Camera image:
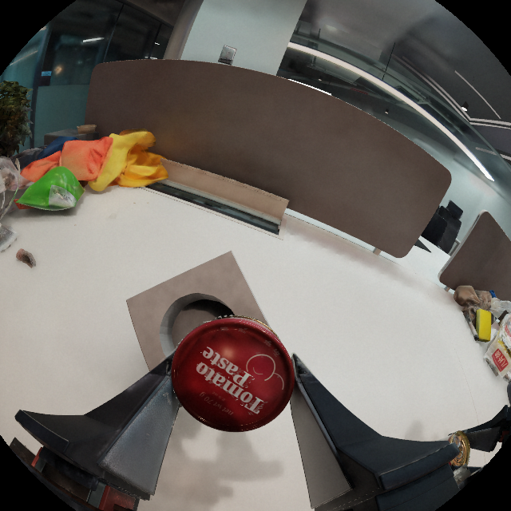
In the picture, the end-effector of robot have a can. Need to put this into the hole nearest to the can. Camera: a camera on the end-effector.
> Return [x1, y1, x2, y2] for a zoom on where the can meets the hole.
[130, 211, 430, 511]
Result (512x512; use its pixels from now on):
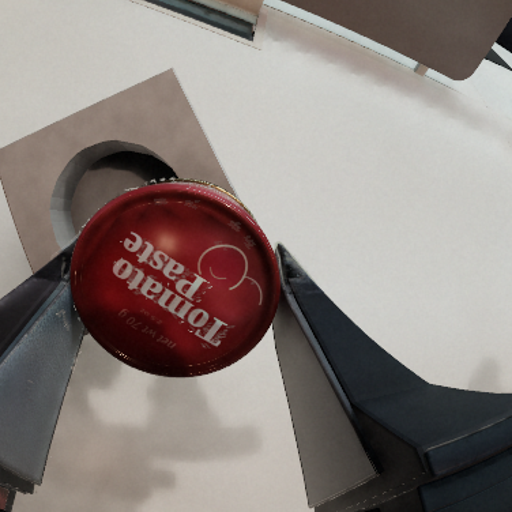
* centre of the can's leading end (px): (184, 256)
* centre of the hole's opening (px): (116, 211)
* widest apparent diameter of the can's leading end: 160 px
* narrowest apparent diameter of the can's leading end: 149 px
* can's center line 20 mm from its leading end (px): (178, 271)
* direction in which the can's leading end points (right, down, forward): [0.00, 0.27, 0.96]
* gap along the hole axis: 15 mm
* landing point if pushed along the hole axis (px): (187, 252)
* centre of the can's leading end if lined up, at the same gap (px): (106, 210)

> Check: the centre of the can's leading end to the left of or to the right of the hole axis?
right

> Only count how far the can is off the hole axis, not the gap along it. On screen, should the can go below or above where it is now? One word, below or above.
above

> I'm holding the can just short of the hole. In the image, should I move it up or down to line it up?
up

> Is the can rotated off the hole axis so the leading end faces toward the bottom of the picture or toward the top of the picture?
up

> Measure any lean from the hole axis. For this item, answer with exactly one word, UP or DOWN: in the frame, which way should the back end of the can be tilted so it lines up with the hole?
UP
